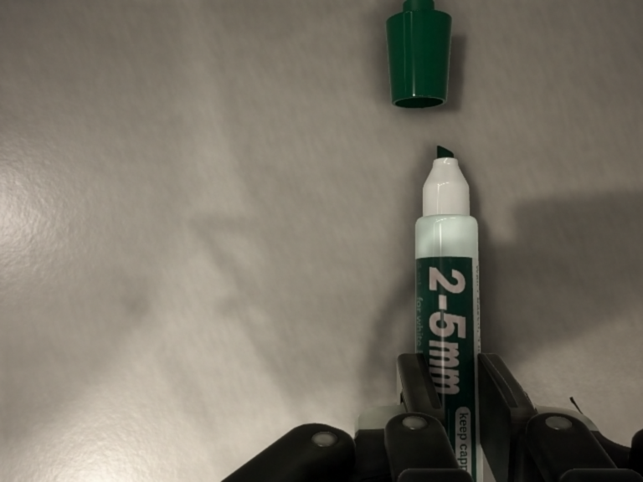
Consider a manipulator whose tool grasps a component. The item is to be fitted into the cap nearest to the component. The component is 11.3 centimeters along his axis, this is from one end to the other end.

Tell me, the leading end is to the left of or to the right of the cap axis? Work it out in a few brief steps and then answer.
Leading end at [441, 145], cap at [418, 102]
Gap along the axis ≈ 11.2 mm
Pushed straight in, it lands at [441, 106]
Its miss has a component of 22.8 px to the right
Scale that way ≈ 3.55 px/mm
Offset = 22.8 / 3.55 = 6.4 mm
Answer: Right
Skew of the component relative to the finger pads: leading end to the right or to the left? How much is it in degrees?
Right, 1°
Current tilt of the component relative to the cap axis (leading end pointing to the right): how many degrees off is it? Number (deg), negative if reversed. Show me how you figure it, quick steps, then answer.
Leading end at [441, 145]
50 mm back along its center line: [443, 318]
If it were straight, that would be at [442, 317]
The difference has a component of 0.6 px to the right
At about 3.58 px/mm, that's 0.6 / 3.58 = 0.2 mm
Its back end leans asin(0.2 / 50) = 0° that way
Answer: 0
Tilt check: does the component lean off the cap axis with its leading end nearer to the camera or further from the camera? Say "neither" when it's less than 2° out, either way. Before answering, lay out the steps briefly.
If it were straight, the component would be seen about 81° from end-on
It's seen about 74° from end-on
Its back end leans 81 - 74 = 7° nearer to the camera, so its leading end points further from the camera
Answer: Further
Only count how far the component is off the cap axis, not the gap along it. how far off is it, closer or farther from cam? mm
farther, 6.2 mm
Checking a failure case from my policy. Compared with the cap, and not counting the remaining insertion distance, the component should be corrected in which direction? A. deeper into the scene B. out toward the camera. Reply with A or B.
B
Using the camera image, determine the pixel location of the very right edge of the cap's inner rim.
[443, 101]
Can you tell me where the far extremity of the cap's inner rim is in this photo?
[419, 107]
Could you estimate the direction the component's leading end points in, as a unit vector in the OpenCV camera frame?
[0.01, -0.99, 0.13]
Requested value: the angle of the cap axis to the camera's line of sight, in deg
78°
